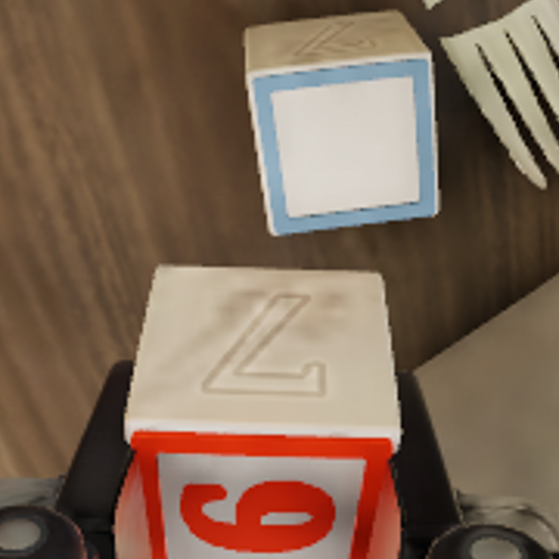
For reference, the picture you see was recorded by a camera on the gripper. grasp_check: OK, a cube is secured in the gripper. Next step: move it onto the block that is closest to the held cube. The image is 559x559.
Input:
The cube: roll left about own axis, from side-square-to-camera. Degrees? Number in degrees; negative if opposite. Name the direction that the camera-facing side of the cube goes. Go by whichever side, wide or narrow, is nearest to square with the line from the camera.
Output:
0
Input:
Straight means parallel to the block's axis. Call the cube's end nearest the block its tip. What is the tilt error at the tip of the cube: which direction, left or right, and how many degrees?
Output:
Right, 5°
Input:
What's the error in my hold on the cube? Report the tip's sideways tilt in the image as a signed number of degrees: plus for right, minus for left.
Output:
5°
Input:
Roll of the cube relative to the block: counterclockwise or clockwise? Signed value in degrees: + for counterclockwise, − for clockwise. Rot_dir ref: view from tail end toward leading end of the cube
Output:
-9
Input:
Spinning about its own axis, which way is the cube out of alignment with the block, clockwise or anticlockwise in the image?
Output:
It's out clockwise.
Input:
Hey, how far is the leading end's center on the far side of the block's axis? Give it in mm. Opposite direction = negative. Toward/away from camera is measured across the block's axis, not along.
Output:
15.4
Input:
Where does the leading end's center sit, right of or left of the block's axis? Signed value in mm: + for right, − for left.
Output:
-18.0
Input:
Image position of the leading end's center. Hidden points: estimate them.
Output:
[265, 350]
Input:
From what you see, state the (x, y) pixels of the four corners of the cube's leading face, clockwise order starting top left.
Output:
[153, 261], [382, 269], [361, 425], [166, 419]
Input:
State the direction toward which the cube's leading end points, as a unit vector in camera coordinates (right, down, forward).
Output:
[-0.01, -0.62, 0.78]
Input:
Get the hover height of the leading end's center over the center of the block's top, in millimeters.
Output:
29.6 mm
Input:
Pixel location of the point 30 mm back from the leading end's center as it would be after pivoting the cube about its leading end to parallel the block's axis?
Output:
[277, 502]
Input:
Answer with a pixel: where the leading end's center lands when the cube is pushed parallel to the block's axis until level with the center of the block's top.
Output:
[258, 249]
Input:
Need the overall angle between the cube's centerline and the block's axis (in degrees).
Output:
7 deg
